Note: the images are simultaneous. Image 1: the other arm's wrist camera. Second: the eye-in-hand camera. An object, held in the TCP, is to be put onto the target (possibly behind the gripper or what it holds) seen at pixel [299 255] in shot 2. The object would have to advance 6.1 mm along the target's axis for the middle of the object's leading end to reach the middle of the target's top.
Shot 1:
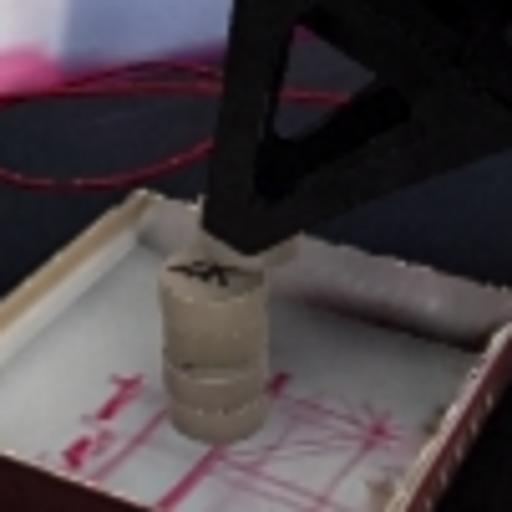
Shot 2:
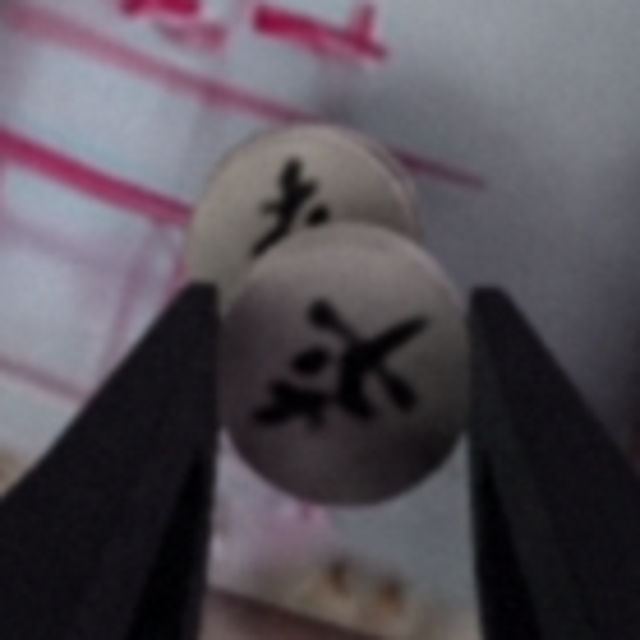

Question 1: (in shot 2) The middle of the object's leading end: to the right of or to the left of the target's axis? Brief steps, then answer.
Leading end at (345, 343), target at (299, 255)
Gap along the axis ≈ 6.1 mm
Pushed straight on, it lands at (346, 327)
Its miss has a component of 46.4 px right
Scale that way ≈ 8.84 px/mm
Offset = 46.4 / 8.84 = 5.2 mm
So: right
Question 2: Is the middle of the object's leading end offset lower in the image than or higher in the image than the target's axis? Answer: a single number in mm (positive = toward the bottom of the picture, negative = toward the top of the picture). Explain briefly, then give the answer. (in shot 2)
Leading end at (345, 343), target at (299, 255)
Gap along the axis ≈ 6.1 mm
Pushed straight on, it lands at (346, 327)
Its miss has a component of 71.8 px toward the bottom of the picture
Scale that way ≈ 8.91 px/mm
Offset = 71.8 / 8.91 = 8.1 mm
So: 8.1
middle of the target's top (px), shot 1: (212, 271)
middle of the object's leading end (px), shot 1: (249, 242)
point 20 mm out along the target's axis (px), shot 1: (213, 198)
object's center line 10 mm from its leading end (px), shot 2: (344, 376)
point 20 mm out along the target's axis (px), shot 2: (288, 301)
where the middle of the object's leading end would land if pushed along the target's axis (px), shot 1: (248, 263)
